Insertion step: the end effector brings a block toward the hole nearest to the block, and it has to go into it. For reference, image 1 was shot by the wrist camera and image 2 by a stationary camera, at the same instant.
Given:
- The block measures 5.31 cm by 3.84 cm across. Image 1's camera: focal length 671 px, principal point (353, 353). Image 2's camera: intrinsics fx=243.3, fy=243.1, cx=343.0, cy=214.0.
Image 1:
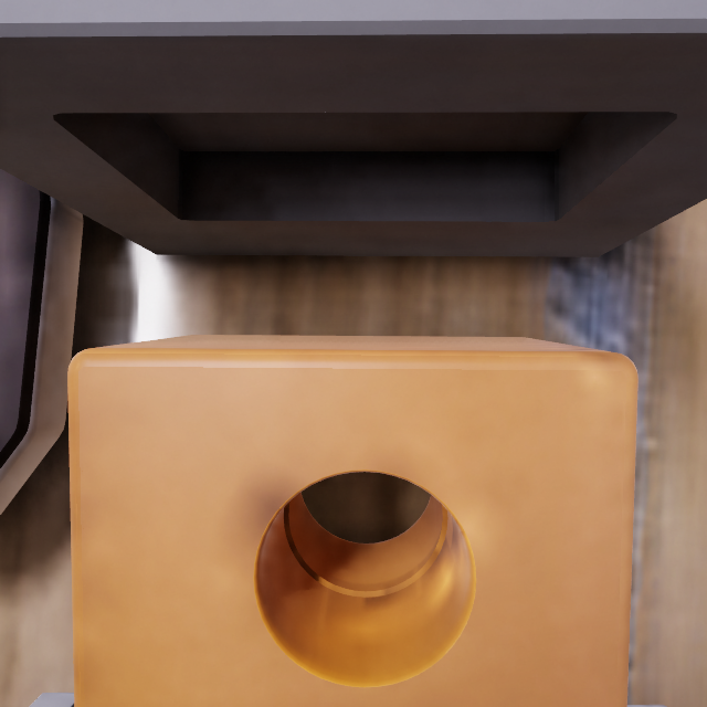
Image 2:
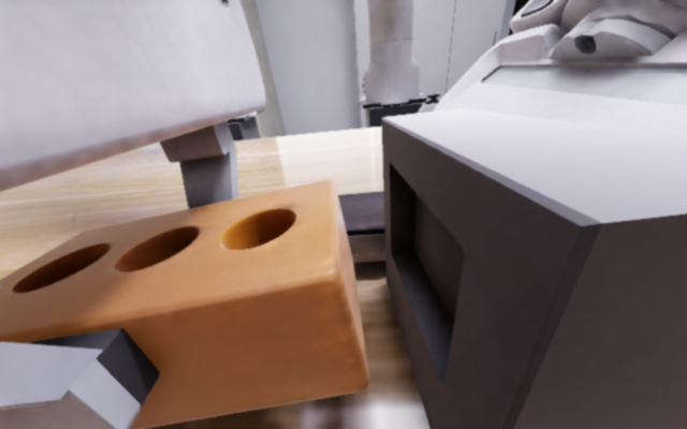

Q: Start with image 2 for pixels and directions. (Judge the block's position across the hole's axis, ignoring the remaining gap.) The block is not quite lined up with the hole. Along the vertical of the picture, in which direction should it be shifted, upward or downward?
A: Upward
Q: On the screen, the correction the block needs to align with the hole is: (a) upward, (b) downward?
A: (a) upward
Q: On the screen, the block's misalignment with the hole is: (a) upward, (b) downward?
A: (b) downward
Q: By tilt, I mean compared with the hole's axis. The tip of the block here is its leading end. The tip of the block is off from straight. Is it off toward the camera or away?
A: toward
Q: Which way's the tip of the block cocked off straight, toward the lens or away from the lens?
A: Toward
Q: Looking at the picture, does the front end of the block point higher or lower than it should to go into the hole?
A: higher
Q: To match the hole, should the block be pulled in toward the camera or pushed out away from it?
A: Pulled in
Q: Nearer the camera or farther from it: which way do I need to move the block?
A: Nearer the camera.
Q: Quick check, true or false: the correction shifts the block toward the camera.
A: True
